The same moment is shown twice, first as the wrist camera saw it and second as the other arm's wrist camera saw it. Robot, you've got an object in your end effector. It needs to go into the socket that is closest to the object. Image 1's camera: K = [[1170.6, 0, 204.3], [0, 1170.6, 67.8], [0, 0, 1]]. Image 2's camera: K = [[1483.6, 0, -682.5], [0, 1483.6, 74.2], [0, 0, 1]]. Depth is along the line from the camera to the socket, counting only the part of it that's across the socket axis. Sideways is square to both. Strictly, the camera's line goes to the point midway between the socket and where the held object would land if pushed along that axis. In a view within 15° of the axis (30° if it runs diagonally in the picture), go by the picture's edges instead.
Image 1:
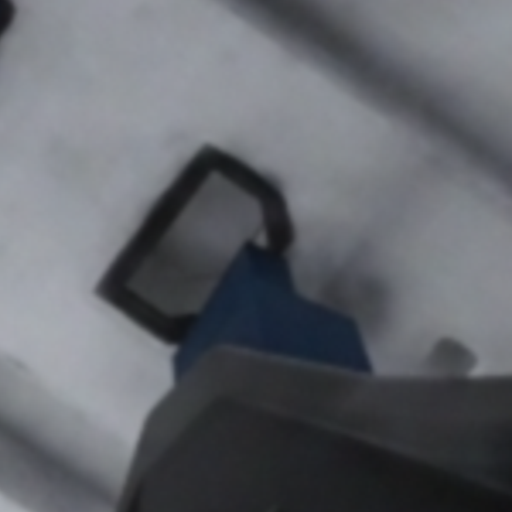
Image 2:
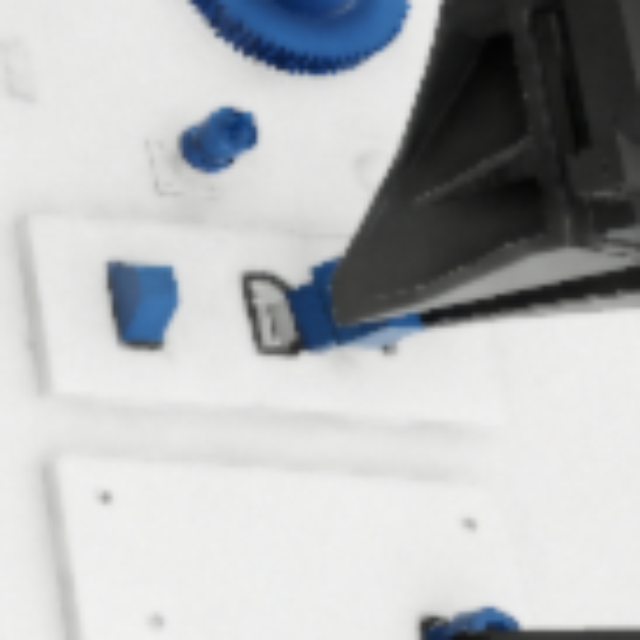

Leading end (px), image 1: (239, 313)
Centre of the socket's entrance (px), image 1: (203, 254)
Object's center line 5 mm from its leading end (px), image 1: (244, 340)
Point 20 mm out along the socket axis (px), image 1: (170, 351)
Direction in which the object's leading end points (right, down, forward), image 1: [-0.07, -0.36, 0.93]
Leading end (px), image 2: (306, 323)
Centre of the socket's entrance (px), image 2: (274, 314)
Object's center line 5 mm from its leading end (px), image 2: (322, 317)
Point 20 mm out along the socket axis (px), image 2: (321, 290)
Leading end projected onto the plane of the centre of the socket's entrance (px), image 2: (303, 325)
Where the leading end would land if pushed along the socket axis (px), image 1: (241, 306)
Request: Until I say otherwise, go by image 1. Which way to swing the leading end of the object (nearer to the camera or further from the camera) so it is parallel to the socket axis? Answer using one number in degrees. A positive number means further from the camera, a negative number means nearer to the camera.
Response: 0.8
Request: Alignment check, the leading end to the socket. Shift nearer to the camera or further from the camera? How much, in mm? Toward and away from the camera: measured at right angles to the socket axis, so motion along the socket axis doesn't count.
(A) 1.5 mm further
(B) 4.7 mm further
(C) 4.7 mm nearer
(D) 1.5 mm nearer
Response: C
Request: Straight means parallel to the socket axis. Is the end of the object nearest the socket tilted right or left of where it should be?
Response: left
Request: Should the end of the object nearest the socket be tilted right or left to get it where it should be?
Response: right
